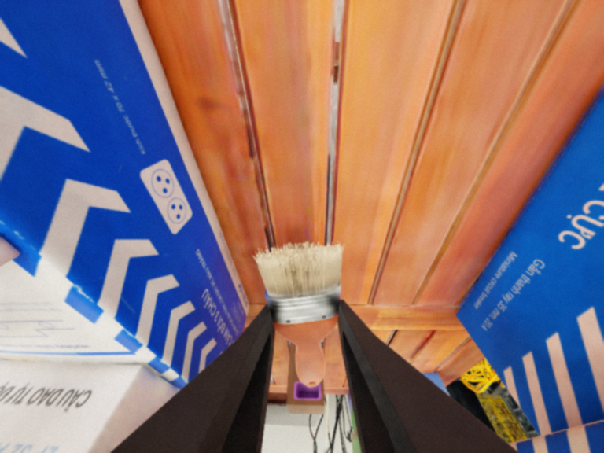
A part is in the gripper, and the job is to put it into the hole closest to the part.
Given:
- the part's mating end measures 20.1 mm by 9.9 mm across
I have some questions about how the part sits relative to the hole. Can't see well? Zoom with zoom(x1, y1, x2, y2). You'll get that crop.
zoom(250, 310, 350, 410)
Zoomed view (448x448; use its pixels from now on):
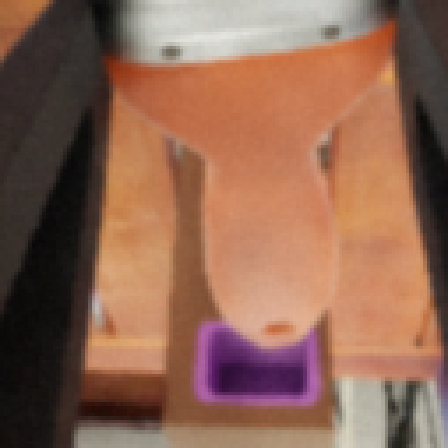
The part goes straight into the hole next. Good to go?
Not yet. Roll the part 7° clockwise, as seen from its rear end. Move the part 5.2 mm left. Then guide it straight in.
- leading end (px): (277, 326)
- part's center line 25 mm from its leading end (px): (273, 281)
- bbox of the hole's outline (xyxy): [206, 328, 307, 396]
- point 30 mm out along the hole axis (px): (249, 316)
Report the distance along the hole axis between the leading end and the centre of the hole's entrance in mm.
Can't tell exactly from nearly end-on: probably 8 to 33 mm. A side view would settle it.
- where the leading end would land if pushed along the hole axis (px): (281, 360)
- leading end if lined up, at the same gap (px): (251, 327)
